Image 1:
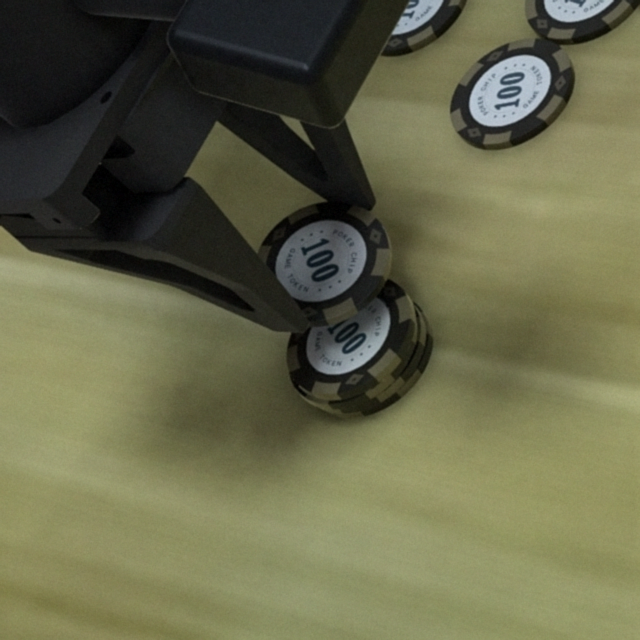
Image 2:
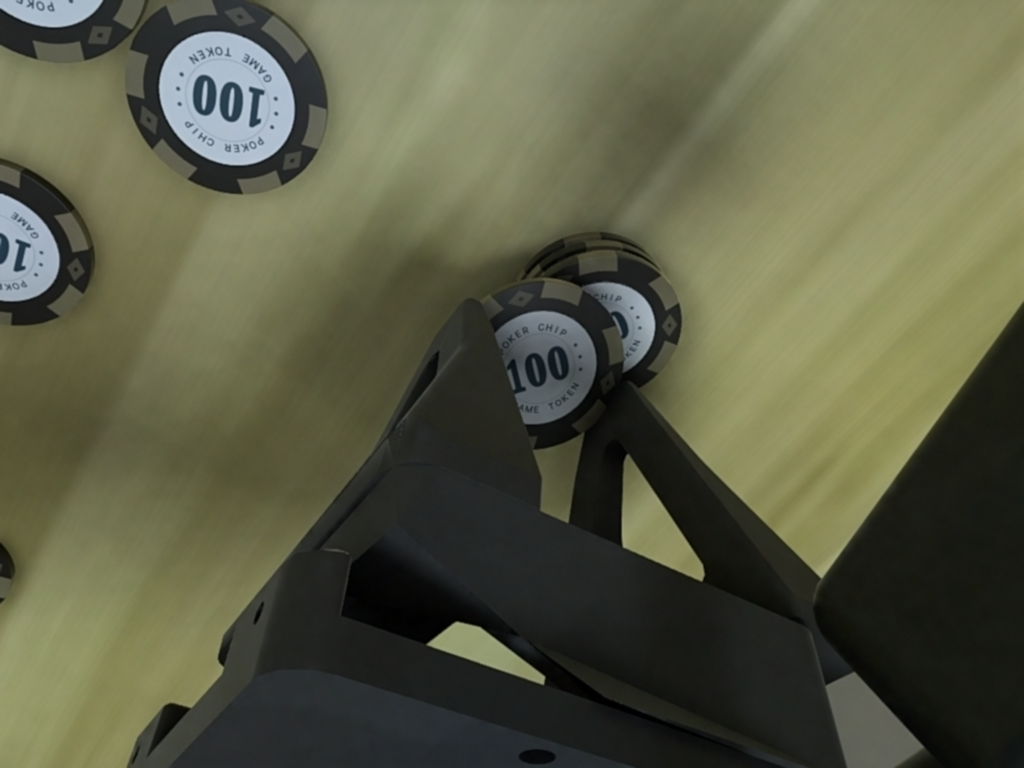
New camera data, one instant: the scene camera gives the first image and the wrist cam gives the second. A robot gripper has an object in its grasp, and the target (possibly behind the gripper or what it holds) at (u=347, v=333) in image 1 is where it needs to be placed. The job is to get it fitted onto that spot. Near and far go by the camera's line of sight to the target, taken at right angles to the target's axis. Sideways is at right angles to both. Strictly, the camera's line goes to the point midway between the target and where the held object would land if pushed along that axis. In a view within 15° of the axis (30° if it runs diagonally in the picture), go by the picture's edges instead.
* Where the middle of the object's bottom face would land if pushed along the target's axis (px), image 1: (343, 289)
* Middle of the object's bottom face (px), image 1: (324, 266)
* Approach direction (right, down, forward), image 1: [0.49, 0.55, 0.68]
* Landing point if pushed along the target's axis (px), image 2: (529, 338)
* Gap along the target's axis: 12 mm
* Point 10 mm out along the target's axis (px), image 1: (330, 314)
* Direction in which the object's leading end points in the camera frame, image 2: [-0.22, -0.36, 0.91]
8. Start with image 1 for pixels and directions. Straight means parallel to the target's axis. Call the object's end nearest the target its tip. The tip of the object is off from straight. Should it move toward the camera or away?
toward
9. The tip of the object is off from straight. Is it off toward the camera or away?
away
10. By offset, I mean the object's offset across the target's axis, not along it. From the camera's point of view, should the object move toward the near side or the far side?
Toward the near side.
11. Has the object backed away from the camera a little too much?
Yes
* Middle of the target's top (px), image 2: (599, 333)
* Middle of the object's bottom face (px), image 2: (535, 364)
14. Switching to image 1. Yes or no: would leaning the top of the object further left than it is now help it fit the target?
yes
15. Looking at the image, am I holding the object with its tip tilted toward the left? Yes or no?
Yes
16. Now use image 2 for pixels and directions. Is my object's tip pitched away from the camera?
Yes.
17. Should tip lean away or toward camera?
toward
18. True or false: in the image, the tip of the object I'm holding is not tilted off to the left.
False
